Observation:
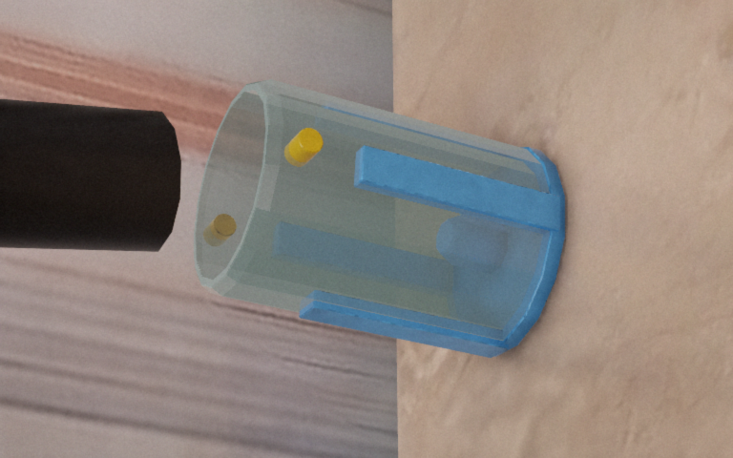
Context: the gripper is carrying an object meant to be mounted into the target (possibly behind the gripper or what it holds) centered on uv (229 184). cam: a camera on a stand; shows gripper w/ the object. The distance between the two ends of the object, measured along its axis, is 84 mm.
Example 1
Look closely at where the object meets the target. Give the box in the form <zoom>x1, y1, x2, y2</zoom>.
<zoom>0, 0, 420, 420</zoom>
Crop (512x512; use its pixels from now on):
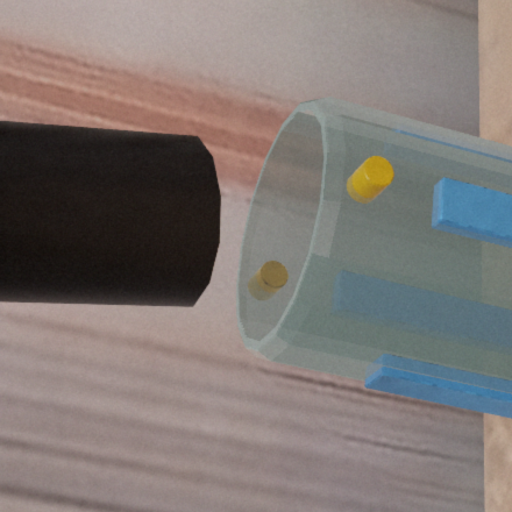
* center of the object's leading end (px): (188, 222)
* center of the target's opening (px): (279, 224)
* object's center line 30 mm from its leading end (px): (32, 214)
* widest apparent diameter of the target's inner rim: 236 px
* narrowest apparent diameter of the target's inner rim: 65 px
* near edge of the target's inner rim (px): (313, 232)
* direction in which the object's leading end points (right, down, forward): [0.87, 0.03, 0.50]
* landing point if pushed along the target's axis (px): (274, 242)
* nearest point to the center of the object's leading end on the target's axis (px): (193, 204)
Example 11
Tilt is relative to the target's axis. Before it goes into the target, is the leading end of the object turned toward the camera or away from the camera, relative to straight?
away
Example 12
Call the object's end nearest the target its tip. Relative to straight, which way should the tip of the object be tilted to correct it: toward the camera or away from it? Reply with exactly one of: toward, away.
toward
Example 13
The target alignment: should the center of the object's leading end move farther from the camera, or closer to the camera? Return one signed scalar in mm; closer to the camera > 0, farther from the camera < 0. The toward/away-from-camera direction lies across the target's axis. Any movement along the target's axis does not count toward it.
0.6
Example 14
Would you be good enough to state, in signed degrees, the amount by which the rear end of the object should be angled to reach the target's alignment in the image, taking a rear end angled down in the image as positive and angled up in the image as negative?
-10°
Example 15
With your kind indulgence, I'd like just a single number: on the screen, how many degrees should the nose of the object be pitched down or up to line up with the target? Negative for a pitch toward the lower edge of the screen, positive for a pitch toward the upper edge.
-10°
